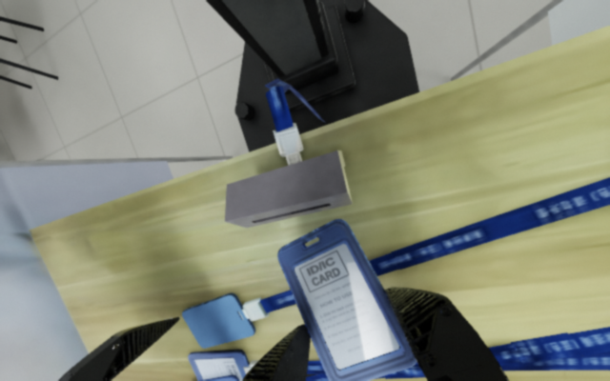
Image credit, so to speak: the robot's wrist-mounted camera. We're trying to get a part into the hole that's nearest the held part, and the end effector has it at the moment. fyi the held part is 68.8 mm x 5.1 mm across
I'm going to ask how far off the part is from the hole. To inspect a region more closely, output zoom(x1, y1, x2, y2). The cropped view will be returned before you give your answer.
zoom(180, 121, 440, 381)
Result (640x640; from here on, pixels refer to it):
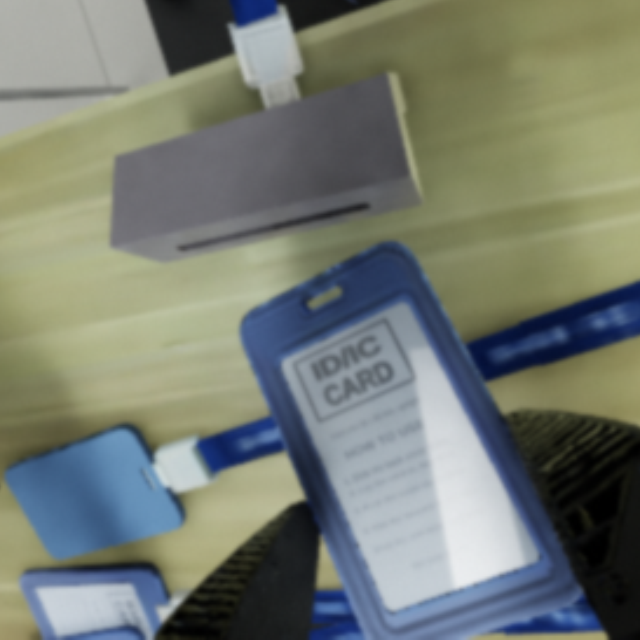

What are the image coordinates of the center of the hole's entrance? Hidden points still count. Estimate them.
(268, 228)

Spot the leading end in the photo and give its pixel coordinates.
(314, 277)

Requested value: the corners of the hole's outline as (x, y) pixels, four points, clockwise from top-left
(173, 247), (367, 202), (371, 207), (183, 251)

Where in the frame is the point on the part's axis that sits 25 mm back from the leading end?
(347, 345)

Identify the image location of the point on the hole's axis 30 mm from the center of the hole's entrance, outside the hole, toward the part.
(277, 321)

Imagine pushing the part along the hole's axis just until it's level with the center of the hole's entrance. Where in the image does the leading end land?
(308, 235)

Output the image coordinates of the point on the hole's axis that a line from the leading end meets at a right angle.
(272, 273)

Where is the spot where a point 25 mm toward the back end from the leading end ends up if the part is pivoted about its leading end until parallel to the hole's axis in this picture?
(323, 353)

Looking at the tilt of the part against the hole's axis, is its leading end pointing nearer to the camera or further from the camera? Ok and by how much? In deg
7° nearer

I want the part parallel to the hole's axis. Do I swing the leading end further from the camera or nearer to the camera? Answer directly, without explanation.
Further

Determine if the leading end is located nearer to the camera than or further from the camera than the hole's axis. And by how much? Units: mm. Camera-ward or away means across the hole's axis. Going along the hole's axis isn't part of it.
Can't tell exactly from this view: probably between 8.0 mm further and 19.0 mm further. I'd look again from closer, or from another side.

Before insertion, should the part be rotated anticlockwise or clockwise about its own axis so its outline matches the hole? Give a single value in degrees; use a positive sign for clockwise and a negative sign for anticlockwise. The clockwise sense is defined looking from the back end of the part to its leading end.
+1

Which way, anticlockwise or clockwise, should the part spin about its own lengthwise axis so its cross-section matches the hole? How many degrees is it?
1° clockwise

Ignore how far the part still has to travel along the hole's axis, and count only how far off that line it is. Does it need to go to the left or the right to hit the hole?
left

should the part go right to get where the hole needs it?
no
